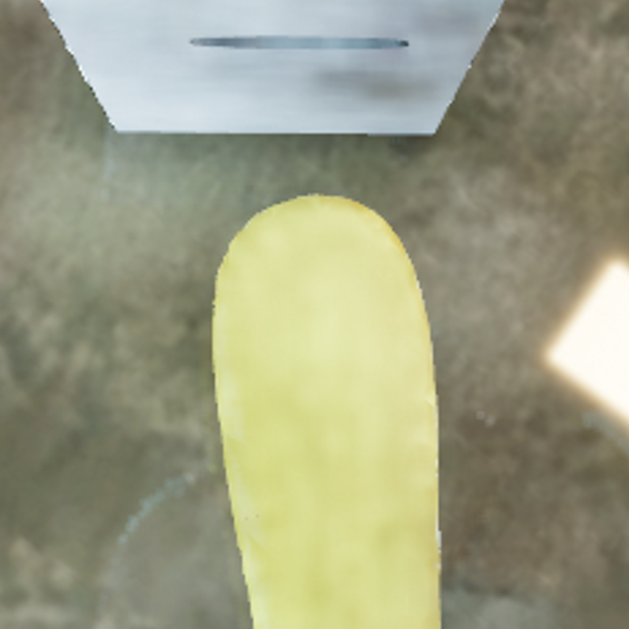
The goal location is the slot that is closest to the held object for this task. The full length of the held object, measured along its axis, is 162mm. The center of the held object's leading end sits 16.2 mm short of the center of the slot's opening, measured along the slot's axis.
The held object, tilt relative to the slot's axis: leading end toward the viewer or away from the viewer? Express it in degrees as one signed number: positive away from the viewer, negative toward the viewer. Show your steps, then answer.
If it were straight, the held object would be seen about 83° from end-on
It's seen about 84° from end-on
Its tail end leans 84 - 83 = 1° away from the viewer, so its leading end points toward the viewer
Answer: -1
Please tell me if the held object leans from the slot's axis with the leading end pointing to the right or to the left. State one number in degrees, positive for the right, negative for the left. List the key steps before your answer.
Leading end at (304, 195)
30 mm back along its center line: (342, 489)
If it were straight, that would be at (302, 491)
The difference has a component of 39.6 px to the right
At about 9.92 px/mm, that's 39.6 / 9.92 = 4.0 mm
Its tail end leans asin(4.0 / 30) = 8° that way, so its leading end points to the left
Answer: -8
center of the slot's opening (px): (299, 43)
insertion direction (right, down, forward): [0.01, -0.99, 0.15]
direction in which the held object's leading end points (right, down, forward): [-0.12, -0.98, 0.13]
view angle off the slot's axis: 77°
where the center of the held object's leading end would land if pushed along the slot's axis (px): (306, 42)
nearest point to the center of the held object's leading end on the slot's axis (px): (298, 196)
